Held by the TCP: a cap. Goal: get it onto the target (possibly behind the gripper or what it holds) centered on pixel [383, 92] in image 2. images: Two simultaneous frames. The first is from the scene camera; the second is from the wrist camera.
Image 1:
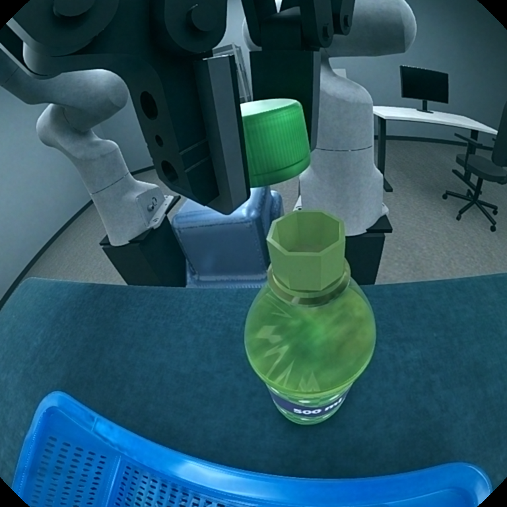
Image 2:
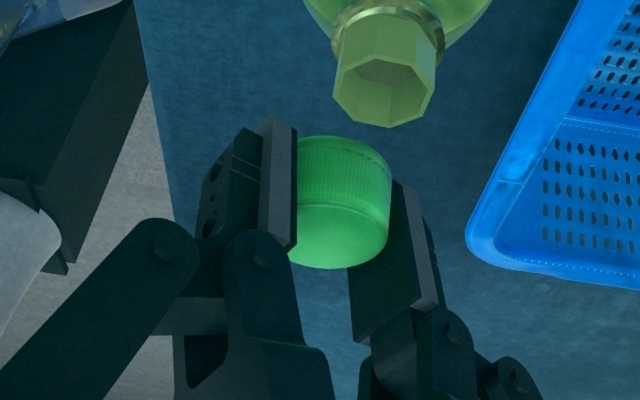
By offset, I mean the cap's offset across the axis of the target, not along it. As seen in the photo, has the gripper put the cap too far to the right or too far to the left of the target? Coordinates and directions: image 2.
It has put it too far to the left.

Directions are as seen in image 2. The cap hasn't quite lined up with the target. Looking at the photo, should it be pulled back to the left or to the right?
It should be pulled back to the right.

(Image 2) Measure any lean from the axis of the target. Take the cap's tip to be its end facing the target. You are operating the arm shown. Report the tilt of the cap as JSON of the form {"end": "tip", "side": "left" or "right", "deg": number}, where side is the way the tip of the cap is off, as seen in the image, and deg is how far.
{"end": "tip", "side": "left", "deg": 4}

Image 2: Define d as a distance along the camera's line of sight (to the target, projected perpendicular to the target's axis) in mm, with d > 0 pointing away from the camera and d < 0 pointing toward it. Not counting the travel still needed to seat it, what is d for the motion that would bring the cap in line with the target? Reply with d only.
-12.1

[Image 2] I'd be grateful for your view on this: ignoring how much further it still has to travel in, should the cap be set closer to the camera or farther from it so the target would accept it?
closer

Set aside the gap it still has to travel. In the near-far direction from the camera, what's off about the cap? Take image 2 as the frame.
It's too far from the camera.
